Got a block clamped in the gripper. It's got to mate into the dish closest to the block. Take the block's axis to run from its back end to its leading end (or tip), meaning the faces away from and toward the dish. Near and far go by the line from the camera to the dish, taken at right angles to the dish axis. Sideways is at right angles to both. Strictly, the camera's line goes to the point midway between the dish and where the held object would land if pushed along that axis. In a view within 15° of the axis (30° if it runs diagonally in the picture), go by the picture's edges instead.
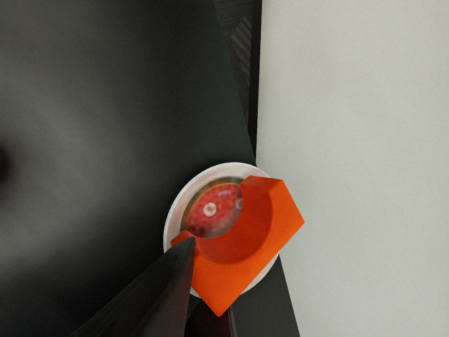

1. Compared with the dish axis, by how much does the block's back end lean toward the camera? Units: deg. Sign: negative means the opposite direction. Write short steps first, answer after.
Leading end at [225, 223]
20 mm back along its center line: [243, 236]
If it were straight, that would be at [243, 235]
The difference has a component of 0.0 px toward the camera
At about 1.65 px/mm, that's 0.0 / 1.65 = 0.0 mm
Its back end leans asin(0.0 / 20) = 0° that way
Final answer: 0
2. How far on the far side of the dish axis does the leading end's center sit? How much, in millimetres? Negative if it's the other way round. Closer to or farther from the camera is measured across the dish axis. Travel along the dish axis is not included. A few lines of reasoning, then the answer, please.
Leading end at [225, 223], dish at [235, 231]
Gap along the axis ≈ 2.8 mm
Pushed straight in, it lands at [223, 221]
Its miss has a component of 14.5 px toward the camera
Scale that way ≈ 1.37 px/mm
Offset = 14.5 / 1.37 = 10.6 mm
Final answer: -10.6
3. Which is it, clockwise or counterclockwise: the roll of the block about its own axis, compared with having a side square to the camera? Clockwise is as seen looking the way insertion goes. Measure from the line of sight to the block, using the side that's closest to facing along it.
Clockwise
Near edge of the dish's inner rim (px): [183, 194]
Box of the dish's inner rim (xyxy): [167, 166, 284, 297]
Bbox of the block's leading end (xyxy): [168, 174, 270, 277]
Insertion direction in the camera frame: [-0.43, -0.03, 0.90]
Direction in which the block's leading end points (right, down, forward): [-0.42, -0.04, 0.91]
